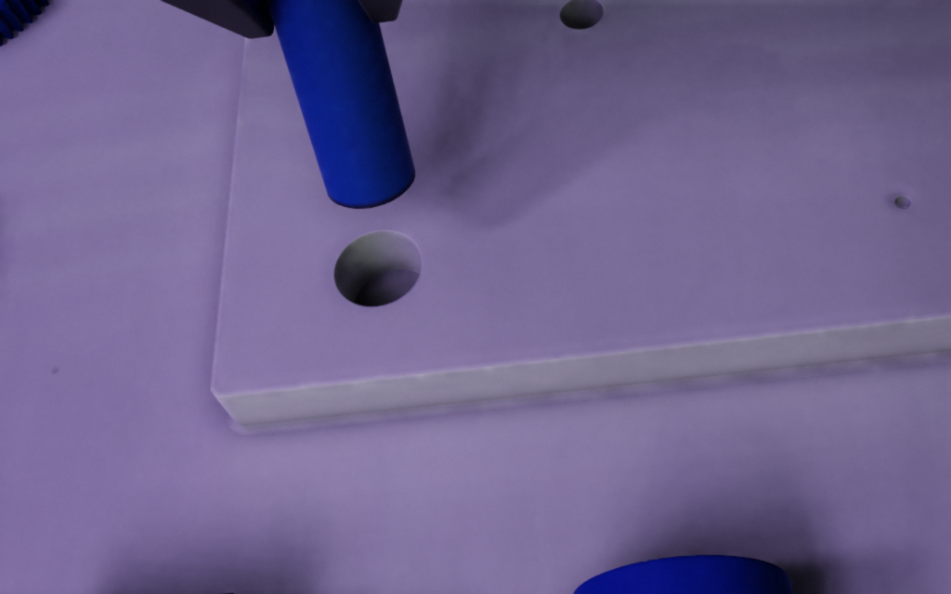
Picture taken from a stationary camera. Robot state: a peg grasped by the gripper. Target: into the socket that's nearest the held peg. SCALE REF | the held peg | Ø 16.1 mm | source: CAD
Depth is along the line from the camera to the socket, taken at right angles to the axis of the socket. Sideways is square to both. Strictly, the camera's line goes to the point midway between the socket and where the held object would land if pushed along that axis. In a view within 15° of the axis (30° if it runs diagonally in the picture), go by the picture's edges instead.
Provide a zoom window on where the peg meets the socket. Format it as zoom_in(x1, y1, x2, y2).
zoom_in(40, 20, 500, 480)
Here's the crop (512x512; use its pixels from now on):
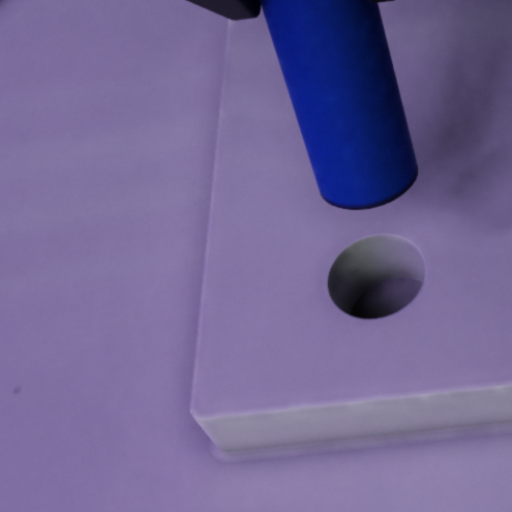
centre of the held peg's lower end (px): [369, 180]
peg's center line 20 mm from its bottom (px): [339, 73]
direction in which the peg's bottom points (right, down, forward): [0.16, 0.74, 0.66]
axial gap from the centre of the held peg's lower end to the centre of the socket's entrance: 18.6 mm
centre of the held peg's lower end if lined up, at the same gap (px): [348, 211]
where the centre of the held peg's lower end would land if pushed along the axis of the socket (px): [395, 245]
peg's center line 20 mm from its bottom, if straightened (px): [336, 98]

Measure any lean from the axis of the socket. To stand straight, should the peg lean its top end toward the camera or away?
toward

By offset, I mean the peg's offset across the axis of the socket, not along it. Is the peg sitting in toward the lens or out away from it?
out

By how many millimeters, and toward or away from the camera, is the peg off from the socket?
4.3 mm away from the camera.

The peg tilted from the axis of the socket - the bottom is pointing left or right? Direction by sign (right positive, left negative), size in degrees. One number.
-5

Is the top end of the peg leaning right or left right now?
Right
